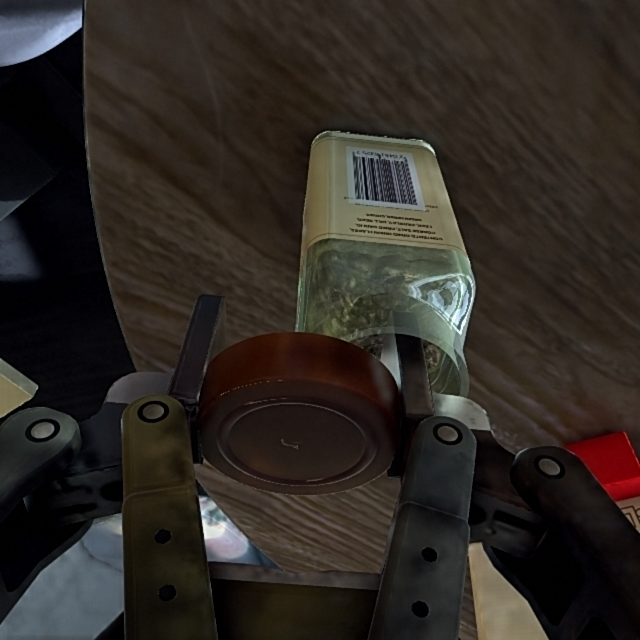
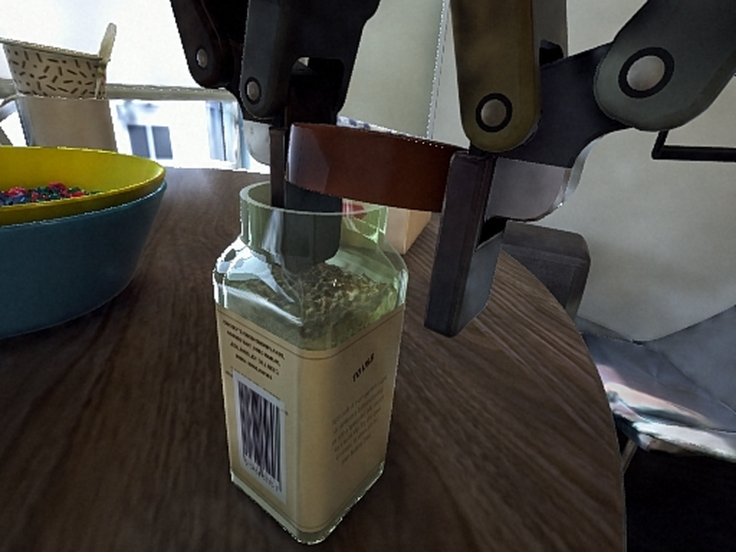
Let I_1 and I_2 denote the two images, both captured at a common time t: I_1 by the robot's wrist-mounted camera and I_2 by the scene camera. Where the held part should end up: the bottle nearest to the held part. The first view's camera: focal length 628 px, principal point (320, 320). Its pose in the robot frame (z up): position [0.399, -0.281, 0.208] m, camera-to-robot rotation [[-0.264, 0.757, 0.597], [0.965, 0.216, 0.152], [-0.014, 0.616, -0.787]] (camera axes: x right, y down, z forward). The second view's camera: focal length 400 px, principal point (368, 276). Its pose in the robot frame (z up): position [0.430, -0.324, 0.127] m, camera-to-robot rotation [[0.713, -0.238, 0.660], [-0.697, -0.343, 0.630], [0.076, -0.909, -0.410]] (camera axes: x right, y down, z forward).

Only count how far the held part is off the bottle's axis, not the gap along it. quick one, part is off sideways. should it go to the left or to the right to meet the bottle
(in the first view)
to the right

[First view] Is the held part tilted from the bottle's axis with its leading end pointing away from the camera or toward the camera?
Toward

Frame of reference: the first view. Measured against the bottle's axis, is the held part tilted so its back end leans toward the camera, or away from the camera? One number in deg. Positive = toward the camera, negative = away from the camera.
-8

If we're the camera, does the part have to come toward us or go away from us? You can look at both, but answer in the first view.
away from us
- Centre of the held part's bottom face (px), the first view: (299, 399)
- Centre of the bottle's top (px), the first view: (385, 390)
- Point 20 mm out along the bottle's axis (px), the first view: (392, 458)
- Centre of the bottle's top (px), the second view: (316, 194)
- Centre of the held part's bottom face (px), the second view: (381, 192)
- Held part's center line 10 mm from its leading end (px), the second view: (388, 148)
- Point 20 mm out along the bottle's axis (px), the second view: (318, 112)
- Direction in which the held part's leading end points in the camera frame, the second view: [-0.15, 0.94, 0.30]
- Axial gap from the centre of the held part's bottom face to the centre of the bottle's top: 0.42 cm
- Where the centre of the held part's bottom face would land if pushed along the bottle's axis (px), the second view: (380, 209)
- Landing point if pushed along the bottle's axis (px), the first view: (300, 386)
